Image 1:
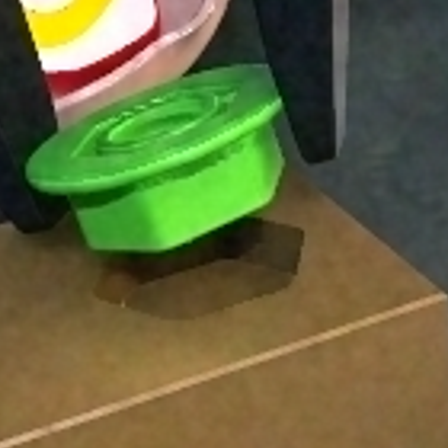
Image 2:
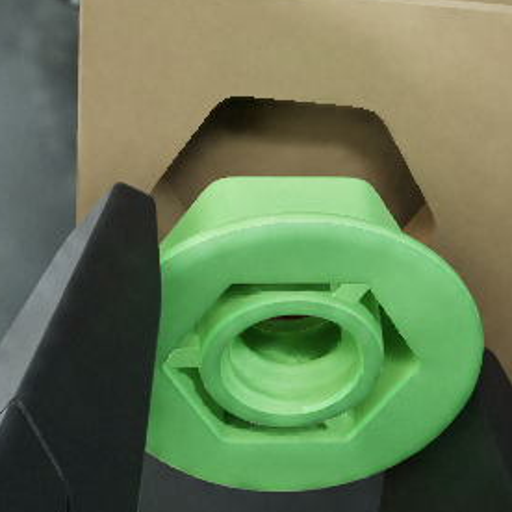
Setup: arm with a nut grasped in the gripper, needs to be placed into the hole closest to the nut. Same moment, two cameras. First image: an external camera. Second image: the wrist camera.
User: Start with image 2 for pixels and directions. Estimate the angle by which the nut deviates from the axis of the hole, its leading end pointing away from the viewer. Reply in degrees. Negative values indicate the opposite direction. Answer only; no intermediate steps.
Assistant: -8
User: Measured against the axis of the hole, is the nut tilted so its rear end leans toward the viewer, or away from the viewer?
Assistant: Away
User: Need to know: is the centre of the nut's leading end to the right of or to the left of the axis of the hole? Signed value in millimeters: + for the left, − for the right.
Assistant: +0.1
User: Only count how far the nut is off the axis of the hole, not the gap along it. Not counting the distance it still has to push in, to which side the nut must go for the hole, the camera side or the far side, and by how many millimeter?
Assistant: To the camera side, 1.7 mm.
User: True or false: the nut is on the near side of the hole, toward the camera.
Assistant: False
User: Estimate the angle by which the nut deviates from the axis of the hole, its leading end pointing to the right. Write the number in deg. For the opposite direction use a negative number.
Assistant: -8
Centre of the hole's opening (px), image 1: (201, 261)
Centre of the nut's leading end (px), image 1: (189, 205)
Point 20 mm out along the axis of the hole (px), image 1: (175, 116)
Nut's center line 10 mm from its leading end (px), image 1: (162, 134)
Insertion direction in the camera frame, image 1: [0.14, 0.92, 0.37]
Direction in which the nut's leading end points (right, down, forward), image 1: [0.32, 0.91, 0.28]
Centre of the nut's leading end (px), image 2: (283, 270)
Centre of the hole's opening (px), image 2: (291, 213)
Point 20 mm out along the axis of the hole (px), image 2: (276, 341)
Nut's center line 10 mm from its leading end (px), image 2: (290, 349)
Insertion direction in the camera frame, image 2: [0.09, -0.42, 0.90]
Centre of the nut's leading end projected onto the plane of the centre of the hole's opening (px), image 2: (288, 227)
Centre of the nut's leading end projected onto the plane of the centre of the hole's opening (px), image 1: (197, 256)
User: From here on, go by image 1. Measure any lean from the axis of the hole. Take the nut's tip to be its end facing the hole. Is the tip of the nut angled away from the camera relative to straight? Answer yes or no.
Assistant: no
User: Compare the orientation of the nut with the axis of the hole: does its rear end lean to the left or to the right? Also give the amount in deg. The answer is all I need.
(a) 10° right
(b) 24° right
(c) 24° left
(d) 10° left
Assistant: d
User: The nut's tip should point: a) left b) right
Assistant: a
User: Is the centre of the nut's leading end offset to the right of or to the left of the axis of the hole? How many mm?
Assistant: Left, 0.3 mm
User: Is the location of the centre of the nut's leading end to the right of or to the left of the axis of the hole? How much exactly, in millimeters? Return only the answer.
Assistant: Left, 0.3 mm
